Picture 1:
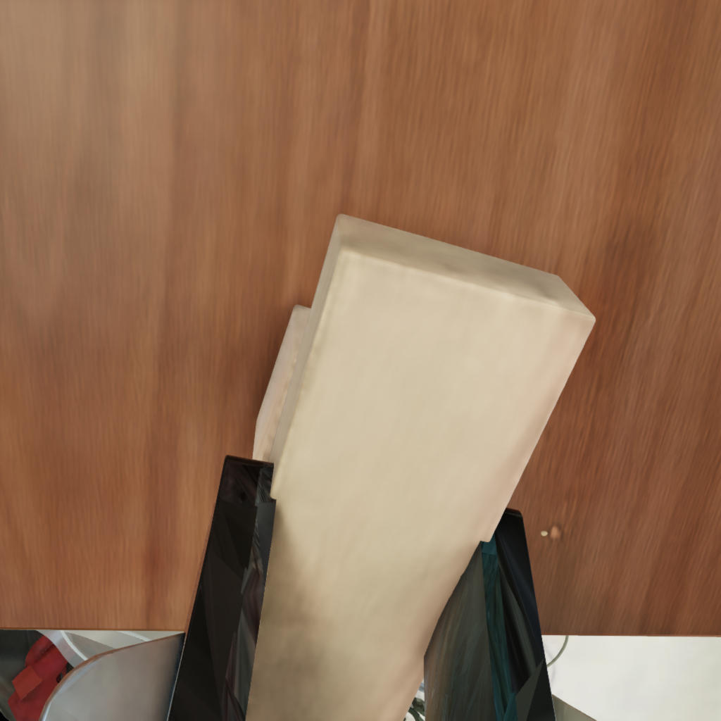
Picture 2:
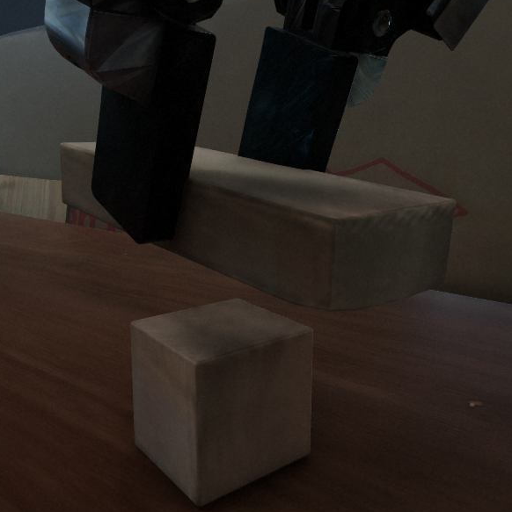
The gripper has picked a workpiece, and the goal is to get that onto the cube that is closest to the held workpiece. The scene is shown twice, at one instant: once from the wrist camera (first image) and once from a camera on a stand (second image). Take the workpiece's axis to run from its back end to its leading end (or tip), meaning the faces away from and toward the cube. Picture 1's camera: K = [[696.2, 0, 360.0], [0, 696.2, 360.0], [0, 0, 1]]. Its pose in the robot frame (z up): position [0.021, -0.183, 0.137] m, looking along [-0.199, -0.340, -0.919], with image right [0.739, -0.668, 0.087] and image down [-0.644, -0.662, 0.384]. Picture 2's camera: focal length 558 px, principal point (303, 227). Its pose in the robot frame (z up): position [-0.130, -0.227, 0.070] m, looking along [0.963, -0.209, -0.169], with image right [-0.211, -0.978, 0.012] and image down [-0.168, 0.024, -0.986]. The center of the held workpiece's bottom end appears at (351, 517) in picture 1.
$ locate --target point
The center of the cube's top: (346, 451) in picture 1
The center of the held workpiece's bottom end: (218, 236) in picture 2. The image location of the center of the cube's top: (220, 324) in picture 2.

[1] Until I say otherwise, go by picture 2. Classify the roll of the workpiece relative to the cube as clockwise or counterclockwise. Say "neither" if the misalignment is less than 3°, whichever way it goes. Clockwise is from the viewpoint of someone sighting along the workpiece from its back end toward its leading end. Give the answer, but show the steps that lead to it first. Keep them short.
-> Across its leading end, its midline runs from (154, 247) to (273, 227)
Matched to the cube, that would run from (152, 246) to (275, 228)
So it's rolled about 4° counterclockwise
Final answer: Counterclockwise
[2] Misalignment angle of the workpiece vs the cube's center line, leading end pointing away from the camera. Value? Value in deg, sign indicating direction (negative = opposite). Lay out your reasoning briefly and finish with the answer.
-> Leading end at (218, 236)
10 mm back along its center line: (220, 188)
If it were straight, that would be at (218, 188)
The difference has a component of 0.4 px closer to the camera
At about 0.5 px/mm, that's 0.4 / 0.5 = 0.8 mm
Its back end leans asin(0.8 / 10) = 5° that way, so its leading end points farther from the camera
Final answer: 5
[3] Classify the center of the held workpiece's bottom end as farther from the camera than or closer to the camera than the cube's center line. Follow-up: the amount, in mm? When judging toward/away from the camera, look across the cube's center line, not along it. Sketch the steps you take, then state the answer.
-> Picture 2: leading end at (218, 236), cube at (220, 324)
Picture 1: leading end at (351, 517), cube at (346, 451)
Let g be the gap along the axis, d the offset away from picture 2's camera, and s the offset to the right in picture 2
s ≈ -0.1 mm
In picture 2 it looks 17.8 mm out along the axis: 0.94 g + 0.33 d = 17.8
In picture 1 it looks -0.6 mm across the axis (right is positive): 0.85 d + 0.53 s = -0.6
Solving: g = 19.2 mm, d = -0.6 mm
Final answer: 0.6 mm closer
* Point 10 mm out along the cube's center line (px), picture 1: (351, 482)
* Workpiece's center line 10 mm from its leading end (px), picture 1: (354, 564)
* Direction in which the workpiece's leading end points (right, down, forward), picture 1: [-0.05, -0.46, 0.89]
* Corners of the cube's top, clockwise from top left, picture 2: (127, 320), (238, 296), (316, 328), (195, 363)
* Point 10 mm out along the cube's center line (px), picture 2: (219, 278)
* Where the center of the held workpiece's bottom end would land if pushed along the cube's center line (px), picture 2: (220, 325)
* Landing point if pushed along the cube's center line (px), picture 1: (343, 453)
